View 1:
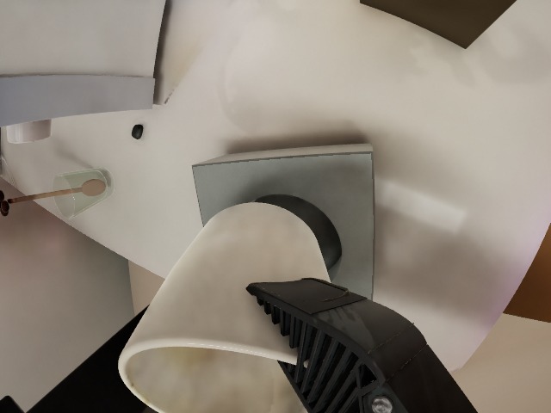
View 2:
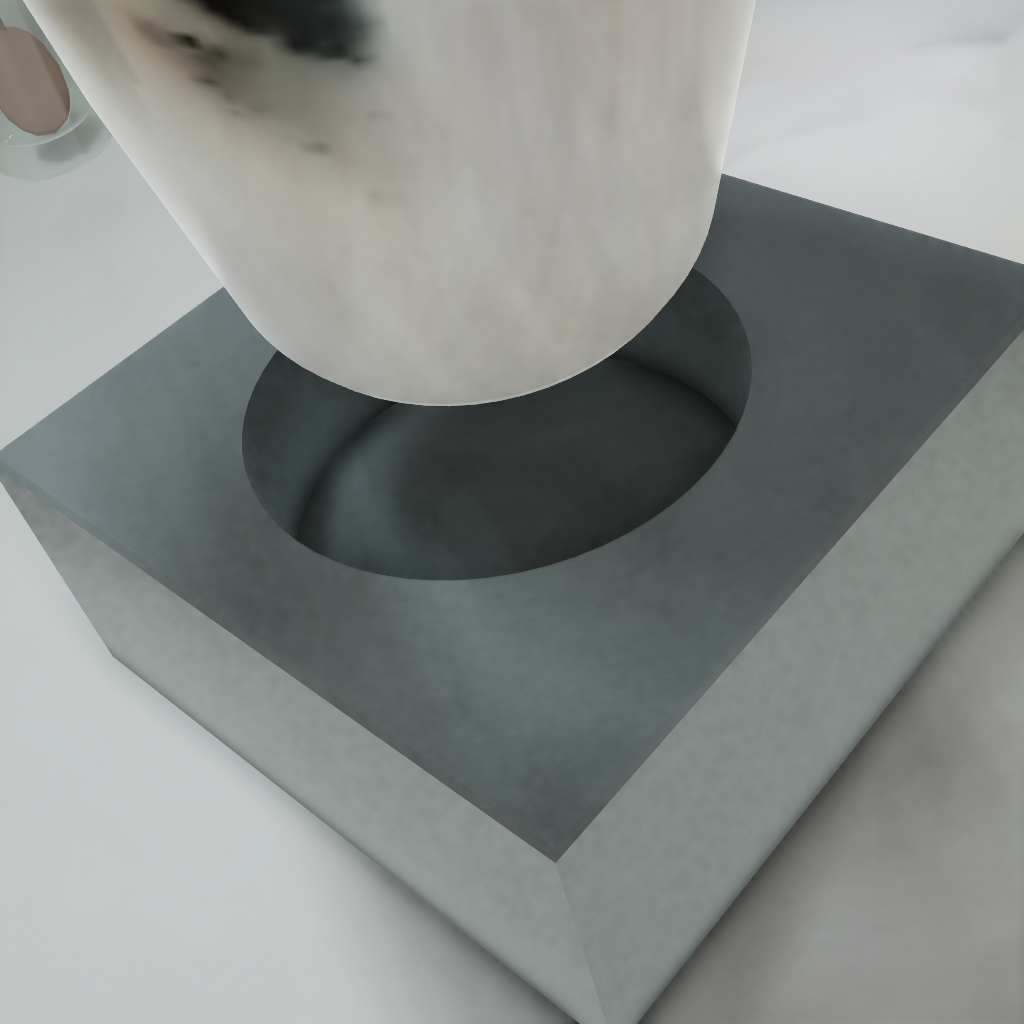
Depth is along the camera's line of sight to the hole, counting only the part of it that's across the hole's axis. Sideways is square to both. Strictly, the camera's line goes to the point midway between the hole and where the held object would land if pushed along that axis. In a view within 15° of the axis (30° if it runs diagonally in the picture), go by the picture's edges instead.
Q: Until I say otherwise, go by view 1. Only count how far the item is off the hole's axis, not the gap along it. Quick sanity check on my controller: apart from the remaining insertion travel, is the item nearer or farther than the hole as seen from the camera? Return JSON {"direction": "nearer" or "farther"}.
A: {"direction": "nearer"}
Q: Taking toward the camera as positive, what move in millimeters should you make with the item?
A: -3 mm
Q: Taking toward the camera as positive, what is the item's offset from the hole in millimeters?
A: 3 mm
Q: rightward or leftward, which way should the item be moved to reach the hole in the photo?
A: rightward
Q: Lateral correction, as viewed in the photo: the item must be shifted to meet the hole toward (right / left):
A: Right
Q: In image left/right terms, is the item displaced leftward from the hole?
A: Yes
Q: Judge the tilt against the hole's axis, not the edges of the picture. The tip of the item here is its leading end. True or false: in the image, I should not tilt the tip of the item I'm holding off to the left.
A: True
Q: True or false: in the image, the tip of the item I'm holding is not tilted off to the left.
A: False
